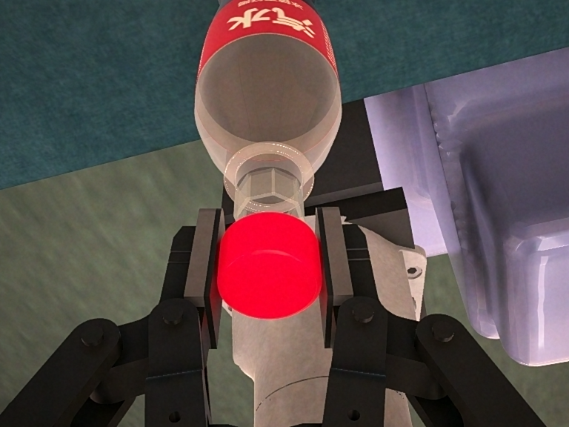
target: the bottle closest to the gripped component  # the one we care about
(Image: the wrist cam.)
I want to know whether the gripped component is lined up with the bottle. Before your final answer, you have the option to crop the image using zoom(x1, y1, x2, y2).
zoom(200, 110, 460, 370)
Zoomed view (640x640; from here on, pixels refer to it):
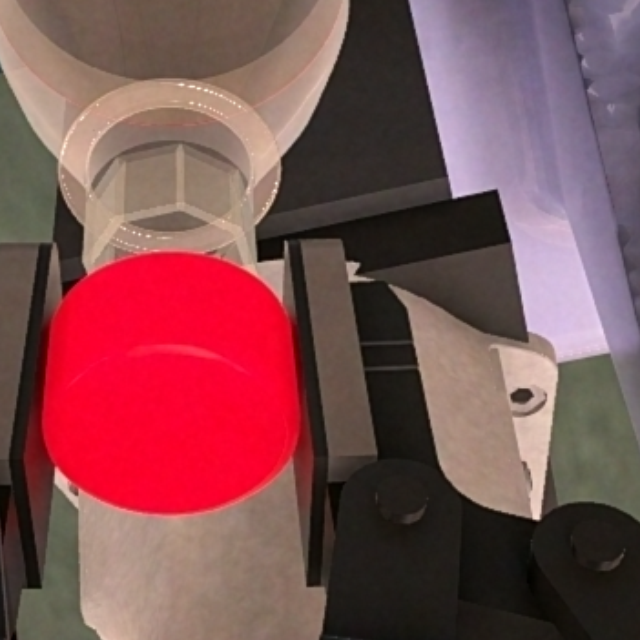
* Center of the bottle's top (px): (170, 269)
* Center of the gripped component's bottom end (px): (170, 336)
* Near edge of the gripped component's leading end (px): (171, 244)
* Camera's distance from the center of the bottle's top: 20.2 cm
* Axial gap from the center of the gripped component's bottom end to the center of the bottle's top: 22.4 mm
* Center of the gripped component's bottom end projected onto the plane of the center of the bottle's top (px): (171, 217)
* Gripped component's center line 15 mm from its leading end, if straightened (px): (170, 428)
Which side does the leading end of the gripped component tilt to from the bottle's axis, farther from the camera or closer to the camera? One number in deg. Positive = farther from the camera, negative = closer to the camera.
+0.4
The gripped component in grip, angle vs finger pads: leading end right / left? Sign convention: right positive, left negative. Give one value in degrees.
-1.1
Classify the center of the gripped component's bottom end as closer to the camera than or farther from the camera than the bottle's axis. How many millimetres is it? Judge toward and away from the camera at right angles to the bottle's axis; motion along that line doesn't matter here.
Closer, 9.3 mm
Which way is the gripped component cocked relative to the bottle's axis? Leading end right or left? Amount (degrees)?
Left, 0.4 deg
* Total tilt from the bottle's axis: 0.6 deg
